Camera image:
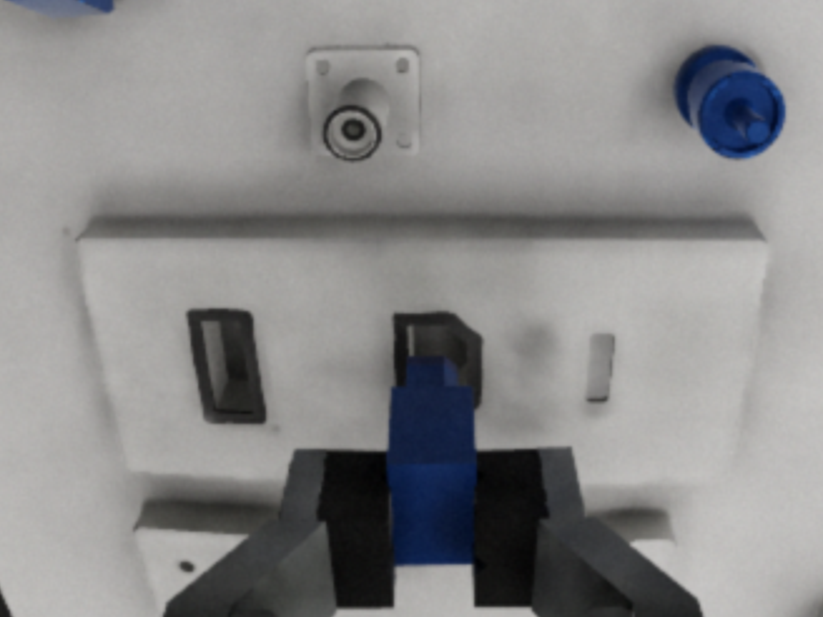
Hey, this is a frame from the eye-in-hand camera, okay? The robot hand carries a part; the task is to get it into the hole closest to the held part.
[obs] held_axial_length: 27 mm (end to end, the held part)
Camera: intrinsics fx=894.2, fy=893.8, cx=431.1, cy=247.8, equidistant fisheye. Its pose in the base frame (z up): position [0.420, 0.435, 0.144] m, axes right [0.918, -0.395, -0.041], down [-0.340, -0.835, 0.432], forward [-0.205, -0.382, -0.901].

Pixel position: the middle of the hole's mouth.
(437, 372)

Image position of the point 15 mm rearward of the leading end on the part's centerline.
(433, 459)

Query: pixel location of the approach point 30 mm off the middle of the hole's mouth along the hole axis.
(430, 487)

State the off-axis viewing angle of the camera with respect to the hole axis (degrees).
33.6

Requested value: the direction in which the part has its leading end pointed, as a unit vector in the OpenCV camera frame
[0.00, -0.50, 0.87]

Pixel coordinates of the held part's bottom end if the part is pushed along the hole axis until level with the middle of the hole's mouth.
(434, 372)

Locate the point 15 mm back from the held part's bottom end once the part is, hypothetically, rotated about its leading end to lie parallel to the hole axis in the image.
(429, 454)

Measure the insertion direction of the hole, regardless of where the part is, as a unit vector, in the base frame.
[0.00, 0.00, -1.00]

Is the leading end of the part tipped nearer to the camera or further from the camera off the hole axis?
Nearer

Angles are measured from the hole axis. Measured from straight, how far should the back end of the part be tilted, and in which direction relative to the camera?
4.0°, toward the camera

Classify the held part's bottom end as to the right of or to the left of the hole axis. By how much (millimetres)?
0.5 mm left

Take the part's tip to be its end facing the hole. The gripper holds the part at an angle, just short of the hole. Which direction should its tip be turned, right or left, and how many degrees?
Right, 2.6 degrees

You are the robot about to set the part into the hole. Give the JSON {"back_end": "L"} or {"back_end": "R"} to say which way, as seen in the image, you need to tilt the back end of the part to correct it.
{"back_end": "L"}
